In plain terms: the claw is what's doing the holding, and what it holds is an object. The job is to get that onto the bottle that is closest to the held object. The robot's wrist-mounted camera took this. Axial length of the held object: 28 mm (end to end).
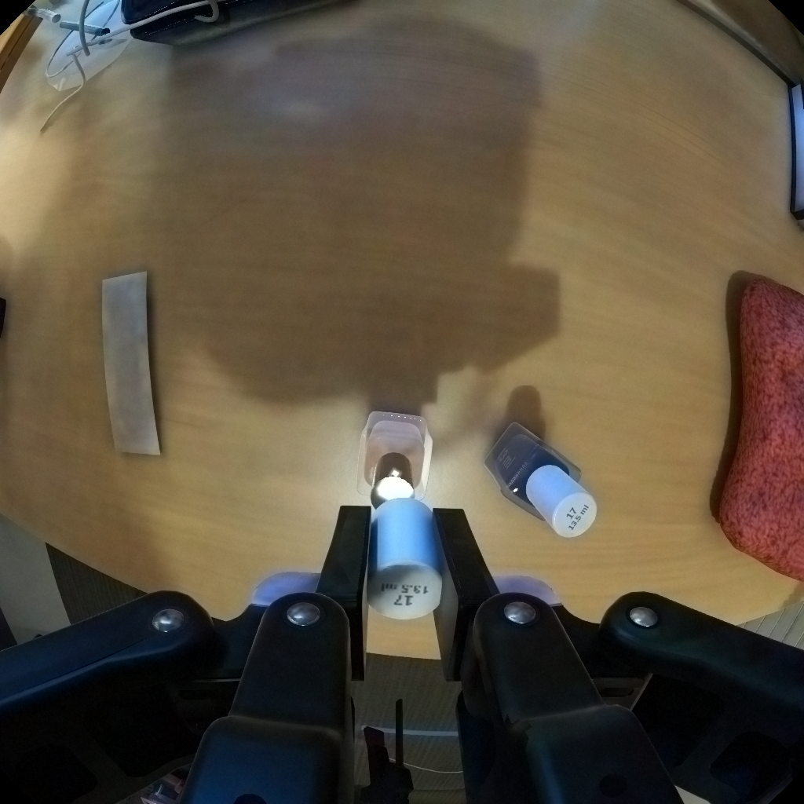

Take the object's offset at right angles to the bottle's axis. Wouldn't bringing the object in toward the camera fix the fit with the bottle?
Yes

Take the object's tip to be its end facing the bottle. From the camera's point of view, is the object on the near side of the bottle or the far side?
The far side.
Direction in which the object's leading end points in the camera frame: [-0.01, -0.21, 0.98]
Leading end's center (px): x=403, y=525

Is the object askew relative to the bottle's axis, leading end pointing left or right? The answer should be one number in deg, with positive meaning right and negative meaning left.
0
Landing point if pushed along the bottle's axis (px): x=402, y=504
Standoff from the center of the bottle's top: 14 mm
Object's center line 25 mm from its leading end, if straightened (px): x=404, y=580
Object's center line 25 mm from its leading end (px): x=404, y=585

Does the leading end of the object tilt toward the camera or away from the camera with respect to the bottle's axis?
Toward

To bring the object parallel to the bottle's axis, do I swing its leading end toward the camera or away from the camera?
Away
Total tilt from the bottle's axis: 3°
